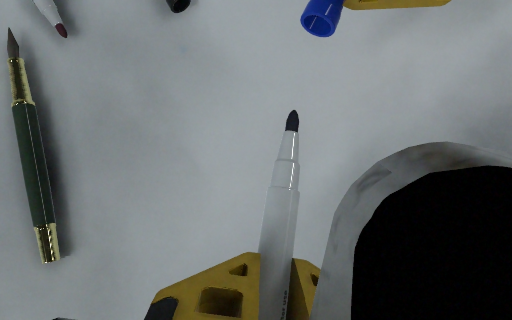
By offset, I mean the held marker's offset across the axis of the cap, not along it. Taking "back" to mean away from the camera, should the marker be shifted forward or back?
forward
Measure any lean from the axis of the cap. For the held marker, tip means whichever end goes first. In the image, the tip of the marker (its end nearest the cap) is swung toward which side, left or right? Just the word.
left
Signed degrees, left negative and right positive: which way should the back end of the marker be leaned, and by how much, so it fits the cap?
-15°
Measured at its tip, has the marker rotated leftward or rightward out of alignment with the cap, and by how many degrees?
Leftward, 15°
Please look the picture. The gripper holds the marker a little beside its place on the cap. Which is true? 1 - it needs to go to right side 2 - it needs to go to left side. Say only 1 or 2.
2
